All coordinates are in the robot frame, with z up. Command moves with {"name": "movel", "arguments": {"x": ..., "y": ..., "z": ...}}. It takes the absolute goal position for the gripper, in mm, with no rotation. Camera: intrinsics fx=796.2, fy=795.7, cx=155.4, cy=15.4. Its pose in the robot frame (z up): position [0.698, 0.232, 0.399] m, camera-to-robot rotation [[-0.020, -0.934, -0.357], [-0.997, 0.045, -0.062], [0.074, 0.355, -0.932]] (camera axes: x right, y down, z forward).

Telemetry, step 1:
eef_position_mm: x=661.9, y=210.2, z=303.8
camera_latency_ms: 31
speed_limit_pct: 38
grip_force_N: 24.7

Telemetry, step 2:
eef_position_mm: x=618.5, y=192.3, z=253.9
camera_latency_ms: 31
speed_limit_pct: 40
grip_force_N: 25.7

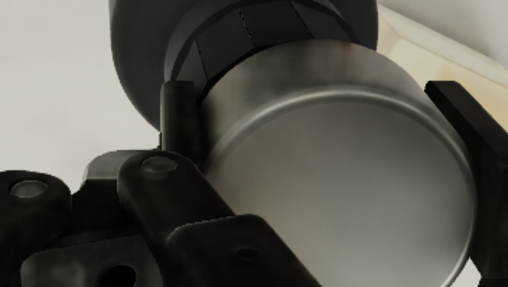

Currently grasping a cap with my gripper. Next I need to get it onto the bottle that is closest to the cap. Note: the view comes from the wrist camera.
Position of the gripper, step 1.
x=661.9, y=210.2, z=303.8
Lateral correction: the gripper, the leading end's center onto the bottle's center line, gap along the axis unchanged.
{"name": "movel", "arguments": {"x": 620.0, "y": 195.1, "z": 253.9}}
